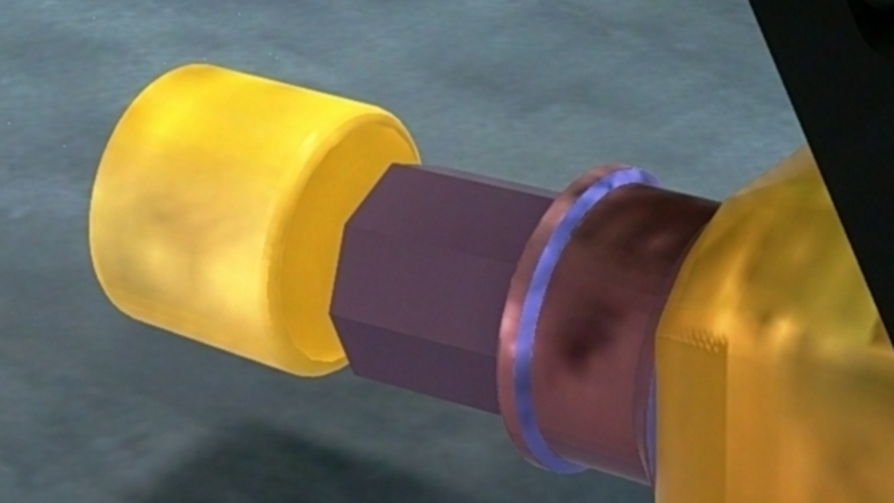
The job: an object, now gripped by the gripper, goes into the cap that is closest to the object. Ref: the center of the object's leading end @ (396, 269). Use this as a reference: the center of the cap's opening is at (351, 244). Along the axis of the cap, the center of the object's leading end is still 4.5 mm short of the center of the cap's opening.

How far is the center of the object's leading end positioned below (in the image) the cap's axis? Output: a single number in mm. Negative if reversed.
1.1
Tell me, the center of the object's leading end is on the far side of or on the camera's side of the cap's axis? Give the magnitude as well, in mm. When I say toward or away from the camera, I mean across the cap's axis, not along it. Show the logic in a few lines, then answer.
Leading end at (396, 269), cap at (351, 244)
Gap along the axis ≈ 4.5 mm
Pushed straight in, it lands at (361, 259)
Its miss has a component of 13.5 px away from the camera
Scale that way ≈ 4.94 px/mm
Offset = 13.5 / 4.94 = 2.7 mm
Answer: Far side, 2.7 mm
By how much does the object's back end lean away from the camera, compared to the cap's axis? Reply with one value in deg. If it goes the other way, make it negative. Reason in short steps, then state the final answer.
If it were straight, the object would be seen about 59° from end-on
It's seen about 57° from end-on
Its back end leans 59 - 57 = 2° towards the camera, so its leading end points away from the camera
Answer: -2
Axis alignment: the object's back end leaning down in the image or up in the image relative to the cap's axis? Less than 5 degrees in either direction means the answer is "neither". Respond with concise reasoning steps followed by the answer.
Leading end at (396, 269)
50 mm back along its center line: (822, 382)
If it were straight, that would be at (825, 398)
The difference has a component of 14.5 px up in the image
At about 10.44 px/mm, that's 14.5 / 10.44 = 1.4 mm
Its back end leans asin(1.4 / 50) = 2° that way, so its leading end points down in the image
Answer: neither
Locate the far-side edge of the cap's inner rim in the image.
(411, 262)
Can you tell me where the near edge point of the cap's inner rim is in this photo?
(288, 225)
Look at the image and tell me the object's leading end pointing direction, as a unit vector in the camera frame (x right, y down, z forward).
[-0.76, -0.24, 0.61]
